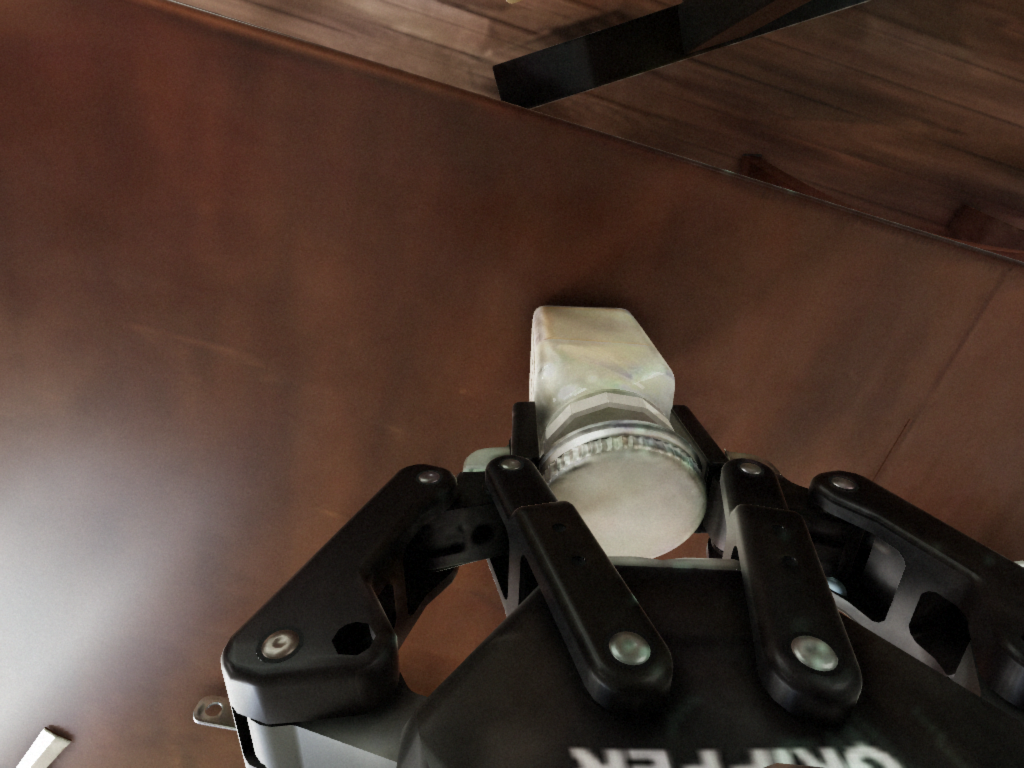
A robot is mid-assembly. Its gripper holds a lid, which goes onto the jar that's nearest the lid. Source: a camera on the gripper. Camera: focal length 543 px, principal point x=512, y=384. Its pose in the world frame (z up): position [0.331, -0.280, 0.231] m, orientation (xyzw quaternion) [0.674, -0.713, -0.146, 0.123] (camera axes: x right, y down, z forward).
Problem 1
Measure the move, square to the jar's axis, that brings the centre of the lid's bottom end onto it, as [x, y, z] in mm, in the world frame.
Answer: [1.8, 0.3, 0.0]
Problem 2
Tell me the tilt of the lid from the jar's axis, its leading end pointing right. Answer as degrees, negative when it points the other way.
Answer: +4
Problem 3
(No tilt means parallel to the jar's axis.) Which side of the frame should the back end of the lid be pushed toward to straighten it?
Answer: Right
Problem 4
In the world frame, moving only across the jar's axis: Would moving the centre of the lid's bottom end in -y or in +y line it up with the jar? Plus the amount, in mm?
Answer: 0 mm
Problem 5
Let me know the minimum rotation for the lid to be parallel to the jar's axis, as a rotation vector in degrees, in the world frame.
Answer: [1, 13, 0]
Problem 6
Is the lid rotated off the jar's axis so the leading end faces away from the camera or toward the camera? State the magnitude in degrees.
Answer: 12° toward
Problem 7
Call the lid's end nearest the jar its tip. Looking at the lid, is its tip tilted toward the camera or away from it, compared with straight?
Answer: toward
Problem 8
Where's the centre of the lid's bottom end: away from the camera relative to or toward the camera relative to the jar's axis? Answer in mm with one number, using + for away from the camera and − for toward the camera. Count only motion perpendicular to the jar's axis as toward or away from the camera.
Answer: +2
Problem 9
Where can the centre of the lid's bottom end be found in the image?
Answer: x=615, y=484
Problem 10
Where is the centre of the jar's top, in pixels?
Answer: x=611, y=466
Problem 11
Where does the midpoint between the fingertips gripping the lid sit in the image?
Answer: x=595, y=427
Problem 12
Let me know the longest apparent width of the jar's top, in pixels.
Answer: 141
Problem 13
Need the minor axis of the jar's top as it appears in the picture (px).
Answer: 121
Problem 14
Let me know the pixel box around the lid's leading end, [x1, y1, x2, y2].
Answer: [531, 418, 701, 539]
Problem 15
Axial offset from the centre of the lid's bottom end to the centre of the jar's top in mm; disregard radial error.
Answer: 6 mm
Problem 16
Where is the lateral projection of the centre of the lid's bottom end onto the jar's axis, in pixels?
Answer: x=614, y=478
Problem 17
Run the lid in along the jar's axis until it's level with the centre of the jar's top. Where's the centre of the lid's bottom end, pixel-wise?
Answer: x=612, y=472
